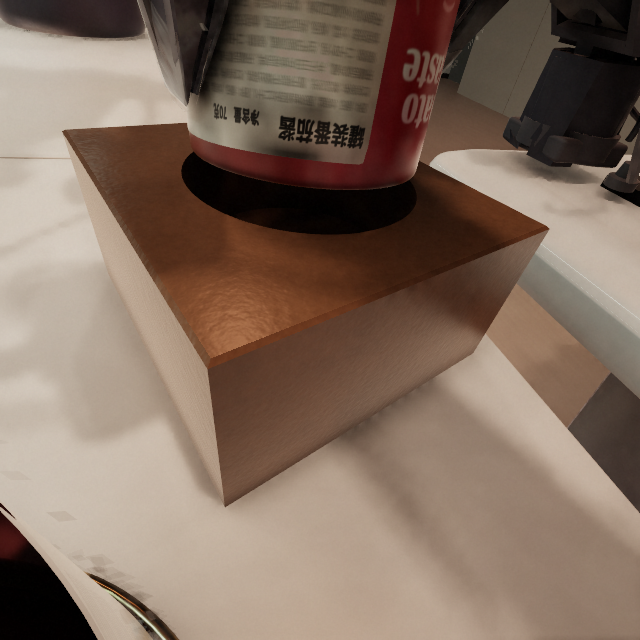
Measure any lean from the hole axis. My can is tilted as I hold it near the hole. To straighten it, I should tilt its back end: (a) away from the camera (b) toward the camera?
b
